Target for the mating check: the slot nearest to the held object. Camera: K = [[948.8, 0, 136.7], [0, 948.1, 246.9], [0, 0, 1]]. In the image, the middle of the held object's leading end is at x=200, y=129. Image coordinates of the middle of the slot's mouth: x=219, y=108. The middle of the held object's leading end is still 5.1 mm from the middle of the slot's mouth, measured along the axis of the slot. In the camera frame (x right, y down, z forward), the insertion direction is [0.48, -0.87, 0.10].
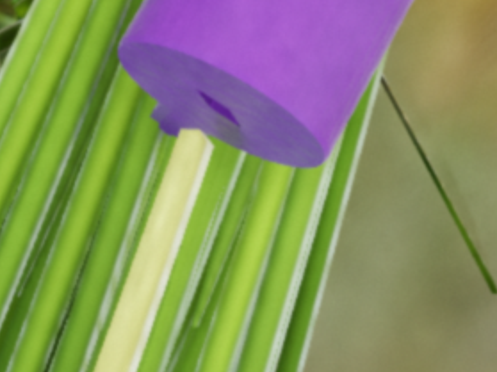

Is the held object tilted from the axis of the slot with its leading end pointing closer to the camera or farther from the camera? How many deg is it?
farther, 2°

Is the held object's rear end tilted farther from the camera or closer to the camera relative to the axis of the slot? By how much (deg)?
closer, 2°

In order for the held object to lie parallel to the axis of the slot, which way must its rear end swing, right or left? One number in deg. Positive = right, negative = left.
-8

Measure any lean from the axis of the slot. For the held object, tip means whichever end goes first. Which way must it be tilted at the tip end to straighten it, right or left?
right

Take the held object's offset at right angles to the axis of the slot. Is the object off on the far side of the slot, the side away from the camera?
No
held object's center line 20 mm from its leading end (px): x=125, y=325
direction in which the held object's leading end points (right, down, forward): [0.36, -0.92, 0.13]
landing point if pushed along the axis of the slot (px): x=226, y=84
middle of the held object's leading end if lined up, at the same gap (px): x=196, y=150
